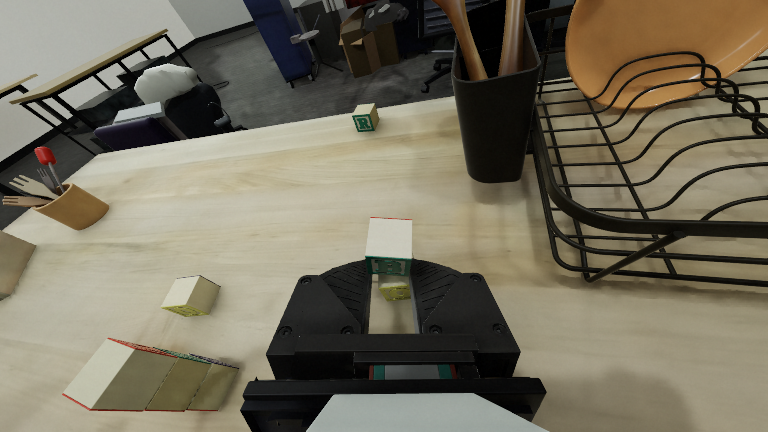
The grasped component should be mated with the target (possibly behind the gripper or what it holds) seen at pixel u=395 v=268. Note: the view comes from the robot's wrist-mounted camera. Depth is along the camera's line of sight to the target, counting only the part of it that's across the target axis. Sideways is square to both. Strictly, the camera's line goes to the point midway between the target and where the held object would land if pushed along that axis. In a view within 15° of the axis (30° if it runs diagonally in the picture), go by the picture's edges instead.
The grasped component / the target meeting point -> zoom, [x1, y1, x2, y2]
[350, 200, 450, 300]
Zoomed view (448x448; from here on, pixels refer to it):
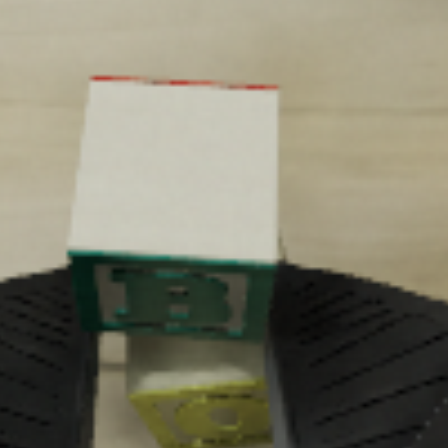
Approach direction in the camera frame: [0.24, 0.61, 0.76]
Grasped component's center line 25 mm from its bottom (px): x=178, y=179
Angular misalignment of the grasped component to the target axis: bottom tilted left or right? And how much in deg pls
Left, 10 deg
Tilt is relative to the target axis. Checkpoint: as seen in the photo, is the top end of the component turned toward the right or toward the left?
right
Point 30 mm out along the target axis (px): x=165, y=224
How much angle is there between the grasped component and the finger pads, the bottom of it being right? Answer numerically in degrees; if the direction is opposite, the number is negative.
0
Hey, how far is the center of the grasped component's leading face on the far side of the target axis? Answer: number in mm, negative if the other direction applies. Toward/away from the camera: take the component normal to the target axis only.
+0.5
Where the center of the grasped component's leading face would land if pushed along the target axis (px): x=202, y=306
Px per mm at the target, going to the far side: 5.0
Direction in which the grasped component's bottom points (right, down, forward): [0.02, 0.56, 0.83]
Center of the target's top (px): x=204, y=308
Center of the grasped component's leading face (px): x=177, y=251
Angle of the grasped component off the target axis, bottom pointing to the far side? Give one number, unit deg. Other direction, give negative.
+9
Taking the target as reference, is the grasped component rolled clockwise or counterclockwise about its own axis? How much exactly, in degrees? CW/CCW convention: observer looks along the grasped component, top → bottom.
Clockwise, 6 deg
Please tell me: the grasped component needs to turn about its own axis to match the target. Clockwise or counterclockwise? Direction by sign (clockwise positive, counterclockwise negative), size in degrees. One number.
-6
